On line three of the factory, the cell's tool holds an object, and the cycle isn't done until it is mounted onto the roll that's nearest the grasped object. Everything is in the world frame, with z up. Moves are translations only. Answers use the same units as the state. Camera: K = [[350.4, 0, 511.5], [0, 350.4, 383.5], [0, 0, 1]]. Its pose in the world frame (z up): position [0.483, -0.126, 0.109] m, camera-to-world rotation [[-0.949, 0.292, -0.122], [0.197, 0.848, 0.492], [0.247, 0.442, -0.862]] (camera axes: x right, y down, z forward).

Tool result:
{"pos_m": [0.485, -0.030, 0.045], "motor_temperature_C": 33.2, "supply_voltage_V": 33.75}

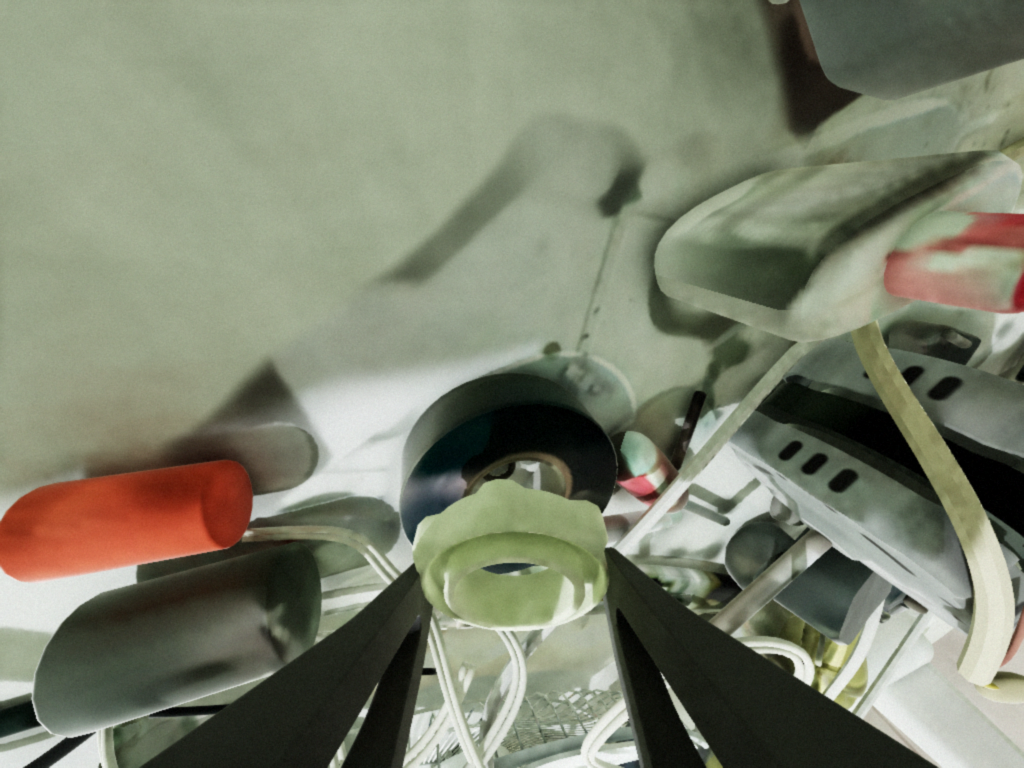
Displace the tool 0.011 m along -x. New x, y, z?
[0.474, -0.030, 0.045]
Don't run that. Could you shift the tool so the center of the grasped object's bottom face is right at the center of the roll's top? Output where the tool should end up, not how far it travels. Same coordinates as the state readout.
[0.480, -0.025, 0.025]
